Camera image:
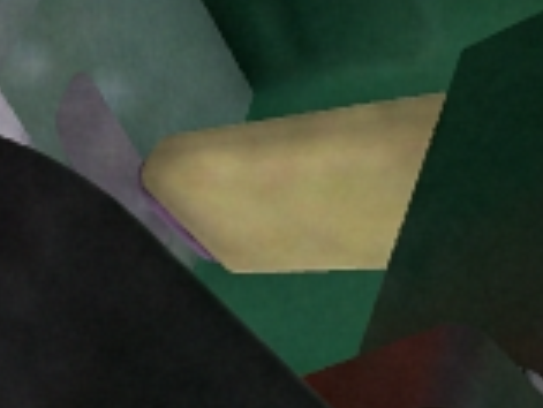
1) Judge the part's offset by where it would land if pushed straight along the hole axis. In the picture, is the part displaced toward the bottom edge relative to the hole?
Yes
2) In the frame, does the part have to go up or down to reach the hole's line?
It has to go up in the frame.
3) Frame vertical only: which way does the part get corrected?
Toward the top
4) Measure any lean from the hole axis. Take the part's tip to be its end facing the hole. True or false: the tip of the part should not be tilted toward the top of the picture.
True
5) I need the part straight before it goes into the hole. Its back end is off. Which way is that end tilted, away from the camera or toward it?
Toward the camera.
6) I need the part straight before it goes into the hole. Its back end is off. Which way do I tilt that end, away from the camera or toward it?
Away from the camera.
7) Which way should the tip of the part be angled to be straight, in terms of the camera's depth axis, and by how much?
Toward the camera, 30°
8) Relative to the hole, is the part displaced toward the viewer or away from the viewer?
Away from the viewer
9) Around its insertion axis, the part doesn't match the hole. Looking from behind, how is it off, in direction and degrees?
Counter-clockwise by 5°
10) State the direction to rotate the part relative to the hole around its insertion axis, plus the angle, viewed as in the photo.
clockwise, 5°
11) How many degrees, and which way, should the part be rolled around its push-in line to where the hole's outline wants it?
5° clockwise.
